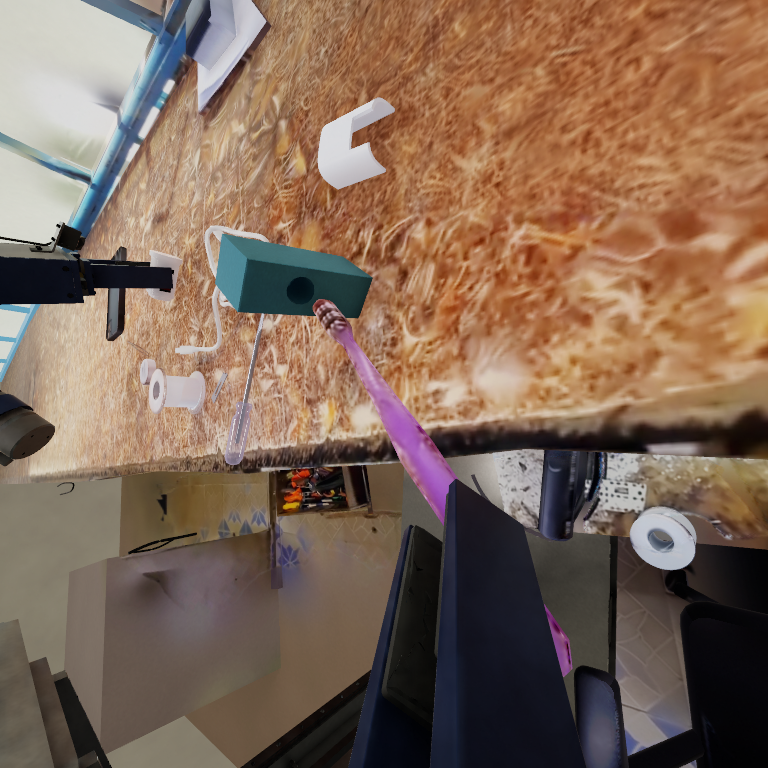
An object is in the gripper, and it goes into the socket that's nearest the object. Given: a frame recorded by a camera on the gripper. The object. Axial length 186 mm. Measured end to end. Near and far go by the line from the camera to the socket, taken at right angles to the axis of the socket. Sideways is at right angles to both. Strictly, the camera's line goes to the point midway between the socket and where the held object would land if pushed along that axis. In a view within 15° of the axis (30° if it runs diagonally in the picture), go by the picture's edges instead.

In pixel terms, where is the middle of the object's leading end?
(321, 303)
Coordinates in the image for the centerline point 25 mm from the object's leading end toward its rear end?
(338, 329)
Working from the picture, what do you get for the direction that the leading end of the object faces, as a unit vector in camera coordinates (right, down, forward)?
[-0.46, -0.66, 0.60]
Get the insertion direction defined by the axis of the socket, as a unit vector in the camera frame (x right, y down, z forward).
[-0.59, -0.57, 0.57]
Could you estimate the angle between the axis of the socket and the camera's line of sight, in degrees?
37
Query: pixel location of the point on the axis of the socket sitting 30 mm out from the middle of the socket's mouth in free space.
(325, 314)
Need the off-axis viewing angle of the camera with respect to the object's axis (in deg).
38
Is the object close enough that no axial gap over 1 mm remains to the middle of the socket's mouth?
no
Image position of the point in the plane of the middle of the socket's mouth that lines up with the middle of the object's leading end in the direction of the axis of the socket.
(301, 285)
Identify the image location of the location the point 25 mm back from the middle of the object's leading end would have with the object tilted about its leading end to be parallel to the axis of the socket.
(344, 325)
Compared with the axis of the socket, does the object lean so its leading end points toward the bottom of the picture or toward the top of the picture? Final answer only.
up
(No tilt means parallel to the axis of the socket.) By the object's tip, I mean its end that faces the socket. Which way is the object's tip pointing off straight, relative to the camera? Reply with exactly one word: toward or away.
away
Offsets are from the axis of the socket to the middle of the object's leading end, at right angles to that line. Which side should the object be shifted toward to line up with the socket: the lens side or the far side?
the far side
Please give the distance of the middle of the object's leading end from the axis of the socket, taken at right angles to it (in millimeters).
3.8
